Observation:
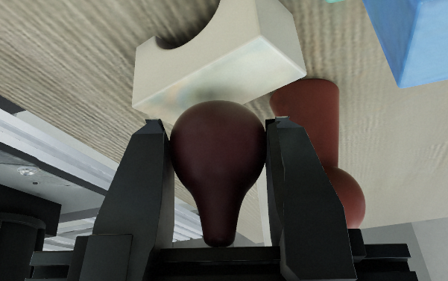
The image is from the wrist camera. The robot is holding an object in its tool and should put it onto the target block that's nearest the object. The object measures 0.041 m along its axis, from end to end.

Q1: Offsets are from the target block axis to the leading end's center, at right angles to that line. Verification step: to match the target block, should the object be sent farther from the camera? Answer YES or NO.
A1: NO

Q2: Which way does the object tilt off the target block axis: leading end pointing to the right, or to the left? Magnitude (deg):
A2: 3 degrees right

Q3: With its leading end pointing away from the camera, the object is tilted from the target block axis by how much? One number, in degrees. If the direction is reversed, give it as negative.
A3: +7

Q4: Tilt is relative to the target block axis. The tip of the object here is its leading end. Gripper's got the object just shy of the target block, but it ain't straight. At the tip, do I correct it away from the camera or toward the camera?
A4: Toward

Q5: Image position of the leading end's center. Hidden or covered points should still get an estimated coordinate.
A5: [218, 123]

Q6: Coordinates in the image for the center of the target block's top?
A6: [216, 92]

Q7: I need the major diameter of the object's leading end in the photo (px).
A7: 83

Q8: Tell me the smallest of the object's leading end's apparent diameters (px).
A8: 46

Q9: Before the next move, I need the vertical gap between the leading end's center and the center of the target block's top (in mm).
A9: 10.7

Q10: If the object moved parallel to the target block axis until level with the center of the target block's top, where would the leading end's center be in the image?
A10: [216, 97]

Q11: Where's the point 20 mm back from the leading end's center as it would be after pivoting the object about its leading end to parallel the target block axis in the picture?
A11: [222, 179]
